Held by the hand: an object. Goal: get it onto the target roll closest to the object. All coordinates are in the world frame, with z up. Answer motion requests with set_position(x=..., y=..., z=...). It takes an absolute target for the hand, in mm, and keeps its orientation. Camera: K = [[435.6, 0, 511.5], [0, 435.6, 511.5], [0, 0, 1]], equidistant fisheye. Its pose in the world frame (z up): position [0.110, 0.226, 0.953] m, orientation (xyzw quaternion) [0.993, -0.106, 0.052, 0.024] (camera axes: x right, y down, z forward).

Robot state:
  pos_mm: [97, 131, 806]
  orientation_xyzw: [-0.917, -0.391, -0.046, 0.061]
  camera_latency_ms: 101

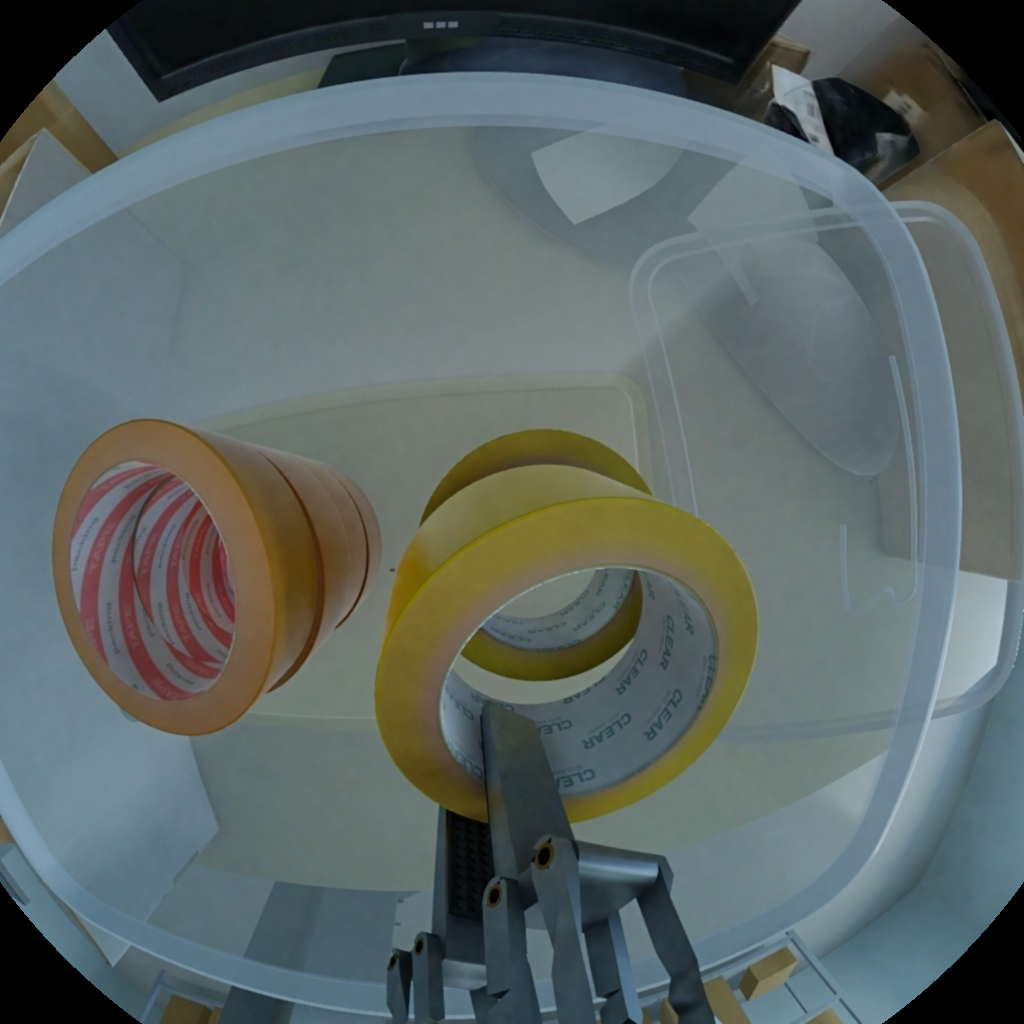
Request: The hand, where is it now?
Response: [97, 131, 806]
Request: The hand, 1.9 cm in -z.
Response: set_position(x=97, y=131, z=787)
